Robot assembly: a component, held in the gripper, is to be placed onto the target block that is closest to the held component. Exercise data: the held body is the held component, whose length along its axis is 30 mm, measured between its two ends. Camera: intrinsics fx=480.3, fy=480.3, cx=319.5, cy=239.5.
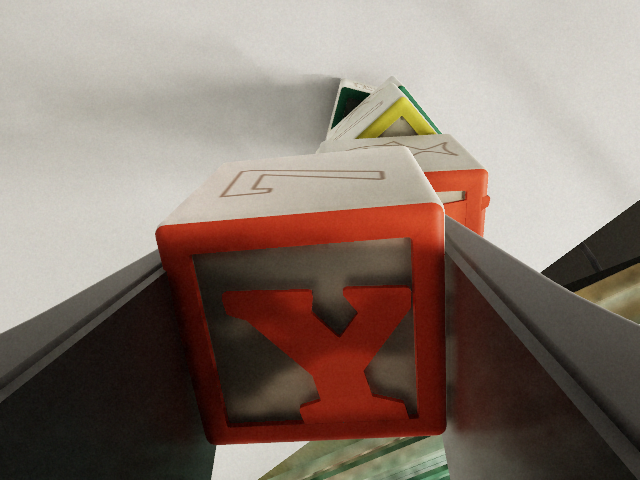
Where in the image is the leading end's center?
(322, 240)

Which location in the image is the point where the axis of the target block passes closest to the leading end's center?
(404, 267)

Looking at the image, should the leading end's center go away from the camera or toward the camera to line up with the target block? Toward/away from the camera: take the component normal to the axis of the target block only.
Away

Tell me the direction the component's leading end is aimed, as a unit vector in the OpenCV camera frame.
[0.05, -0.38, 0.92]

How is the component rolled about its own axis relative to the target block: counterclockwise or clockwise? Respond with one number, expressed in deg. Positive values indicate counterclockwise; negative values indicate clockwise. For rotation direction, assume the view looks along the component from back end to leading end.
3

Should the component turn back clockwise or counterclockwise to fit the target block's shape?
clockwise

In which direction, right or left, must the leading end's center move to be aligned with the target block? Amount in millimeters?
Right, 13.4 mm

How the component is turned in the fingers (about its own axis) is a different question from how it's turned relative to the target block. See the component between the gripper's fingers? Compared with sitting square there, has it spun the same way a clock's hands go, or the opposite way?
It has spun the opposite way to a clock's hands, by 2°.

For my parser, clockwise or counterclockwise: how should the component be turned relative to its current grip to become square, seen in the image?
clockwise

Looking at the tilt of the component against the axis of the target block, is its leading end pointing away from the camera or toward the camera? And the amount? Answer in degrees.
Away, 2 degrees

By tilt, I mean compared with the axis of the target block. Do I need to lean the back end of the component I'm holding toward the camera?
No.

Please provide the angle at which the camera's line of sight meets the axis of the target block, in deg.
26 degrees

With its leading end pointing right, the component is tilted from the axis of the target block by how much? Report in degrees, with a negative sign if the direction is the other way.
0

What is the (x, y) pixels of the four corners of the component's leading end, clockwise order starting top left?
(219, 161), (409, 142), (415, 311), (250, 322)

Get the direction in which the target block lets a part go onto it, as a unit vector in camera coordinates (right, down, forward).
[0.04, -0.40, 0.91]

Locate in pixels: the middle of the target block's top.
(401, 252)

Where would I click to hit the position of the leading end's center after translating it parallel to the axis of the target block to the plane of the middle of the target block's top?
(324, 227)

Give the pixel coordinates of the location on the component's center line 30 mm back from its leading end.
(311, 341)
